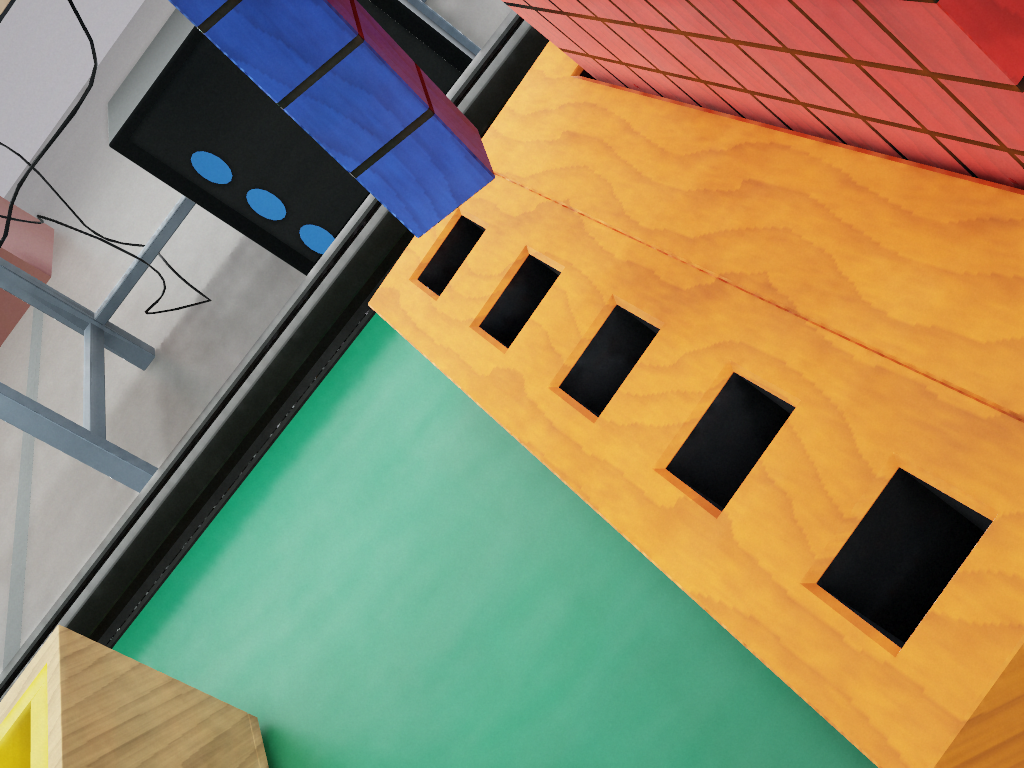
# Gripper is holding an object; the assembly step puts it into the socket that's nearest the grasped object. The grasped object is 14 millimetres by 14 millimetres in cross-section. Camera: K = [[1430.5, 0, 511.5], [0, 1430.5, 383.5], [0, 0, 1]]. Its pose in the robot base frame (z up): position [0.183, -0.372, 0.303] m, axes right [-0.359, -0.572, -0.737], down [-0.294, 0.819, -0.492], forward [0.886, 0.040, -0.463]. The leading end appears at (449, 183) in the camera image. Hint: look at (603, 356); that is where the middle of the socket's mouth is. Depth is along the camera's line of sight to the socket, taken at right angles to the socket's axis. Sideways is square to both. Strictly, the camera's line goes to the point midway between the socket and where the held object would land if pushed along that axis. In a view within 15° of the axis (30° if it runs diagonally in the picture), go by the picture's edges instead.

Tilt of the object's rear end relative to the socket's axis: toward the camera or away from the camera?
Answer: Toward

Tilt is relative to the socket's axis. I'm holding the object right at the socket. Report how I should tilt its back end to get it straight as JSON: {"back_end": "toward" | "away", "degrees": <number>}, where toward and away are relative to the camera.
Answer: {"back_end": "away", "degrees": 8}

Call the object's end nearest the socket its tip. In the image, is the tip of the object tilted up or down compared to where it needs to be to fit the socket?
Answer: down

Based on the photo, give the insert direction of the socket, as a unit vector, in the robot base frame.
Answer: [0.00, 0.00, -1.00]

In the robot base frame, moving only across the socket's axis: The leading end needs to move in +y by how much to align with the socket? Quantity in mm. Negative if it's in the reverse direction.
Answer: 7.4

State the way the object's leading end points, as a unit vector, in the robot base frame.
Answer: [0.15, 0.13, -0.98]

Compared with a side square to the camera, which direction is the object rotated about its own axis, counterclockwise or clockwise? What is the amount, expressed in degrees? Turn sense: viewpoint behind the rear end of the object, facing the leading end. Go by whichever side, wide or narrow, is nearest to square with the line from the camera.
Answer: Clockwise, 14°

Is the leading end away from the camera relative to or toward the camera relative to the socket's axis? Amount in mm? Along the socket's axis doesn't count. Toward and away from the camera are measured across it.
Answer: Away, 7.4 mm

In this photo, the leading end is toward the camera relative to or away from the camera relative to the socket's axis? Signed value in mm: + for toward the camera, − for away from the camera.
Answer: -7.4

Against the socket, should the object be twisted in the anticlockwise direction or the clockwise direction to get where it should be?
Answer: anticlockwise

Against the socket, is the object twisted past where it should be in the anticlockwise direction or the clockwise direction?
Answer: clockwise
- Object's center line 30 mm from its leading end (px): (304, 38)
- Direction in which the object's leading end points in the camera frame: [0.60, 0.54, 0.59]
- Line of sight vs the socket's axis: 60°
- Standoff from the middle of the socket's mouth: 32.8 mm
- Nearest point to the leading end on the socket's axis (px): (435, 236)
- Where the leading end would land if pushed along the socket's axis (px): (612, 303)
